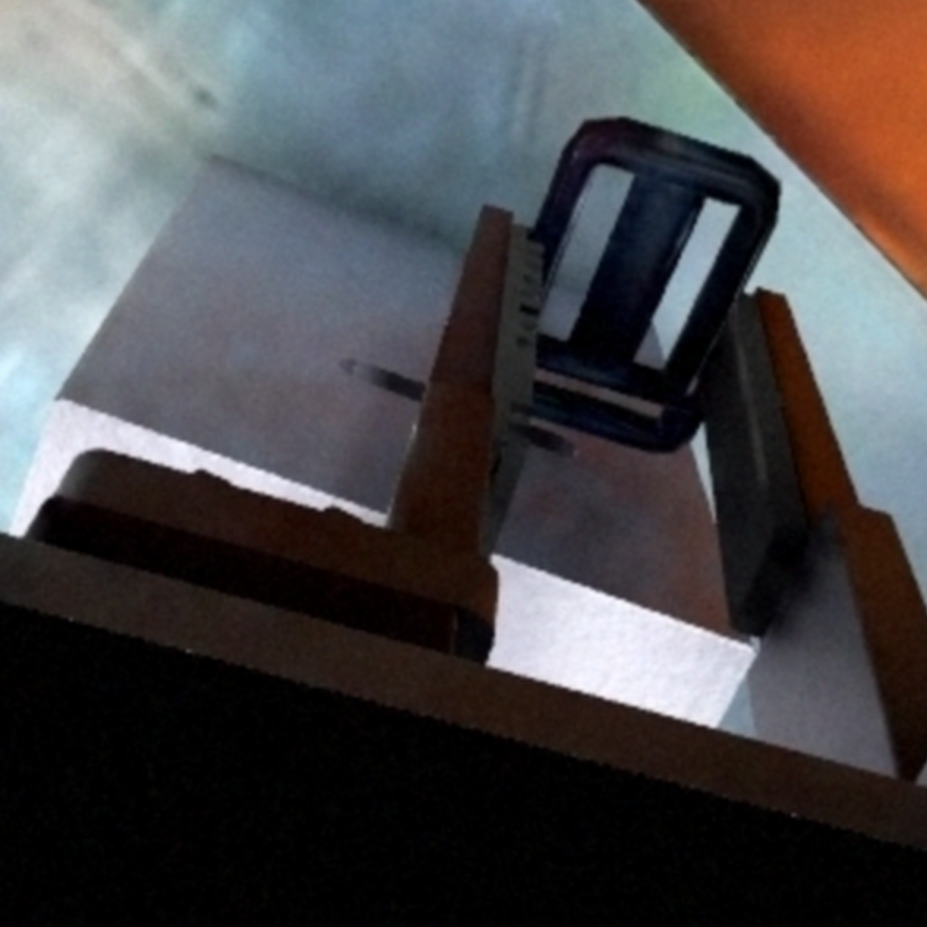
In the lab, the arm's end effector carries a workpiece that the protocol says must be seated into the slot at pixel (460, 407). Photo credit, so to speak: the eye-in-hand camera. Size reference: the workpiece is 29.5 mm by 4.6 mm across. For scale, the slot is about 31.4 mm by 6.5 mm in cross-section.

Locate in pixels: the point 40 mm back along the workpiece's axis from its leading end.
x=676, y=170
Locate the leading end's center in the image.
x=567, y=423
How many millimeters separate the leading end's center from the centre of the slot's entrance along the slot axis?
4 mm
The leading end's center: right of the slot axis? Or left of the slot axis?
right
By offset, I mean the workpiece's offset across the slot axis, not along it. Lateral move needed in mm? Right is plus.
-13 mm
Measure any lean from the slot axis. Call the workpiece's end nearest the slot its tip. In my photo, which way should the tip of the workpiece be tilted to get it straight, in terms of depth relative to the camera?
Toward the camera
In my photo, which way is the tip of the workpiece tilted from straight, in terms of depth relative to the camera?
Away from the camera
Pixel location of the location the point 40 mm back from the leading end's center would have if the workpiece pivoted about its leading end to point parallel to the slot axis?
x=706, y=120
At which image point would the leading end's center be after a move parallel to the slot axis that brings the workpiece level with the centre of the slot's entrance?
x=556, y=449
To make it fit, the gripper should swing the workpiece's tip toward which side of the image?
Left
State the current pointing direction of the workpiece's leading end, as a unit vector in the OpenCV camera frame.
[-0.26, 0.65, 0.71]
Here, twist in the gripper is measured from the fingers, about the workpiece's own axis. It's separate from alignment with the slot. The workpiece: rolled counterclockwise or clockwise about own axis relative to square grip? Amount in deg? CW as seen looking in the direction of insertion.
clockwise, 1°
